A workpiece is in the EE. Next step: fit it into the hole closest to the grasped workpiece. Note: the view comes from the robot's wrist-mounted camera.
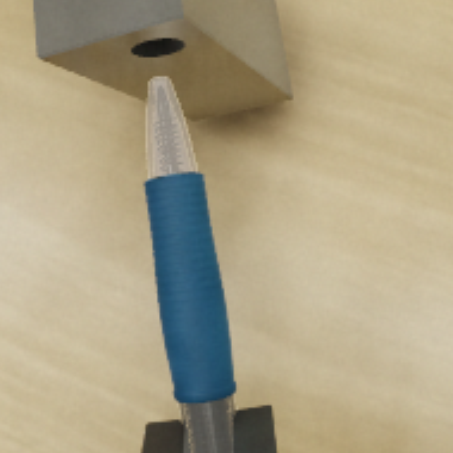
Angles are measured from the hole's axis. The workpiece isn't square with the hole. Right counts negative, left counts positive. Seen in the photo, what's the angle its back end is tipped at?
-2°

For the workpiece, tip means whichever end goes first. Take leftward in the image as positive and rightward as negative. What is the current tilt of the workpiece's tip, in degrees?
2°

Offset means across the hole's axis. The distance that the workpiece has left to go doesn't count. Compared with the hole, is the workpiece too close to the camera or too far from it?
Too far
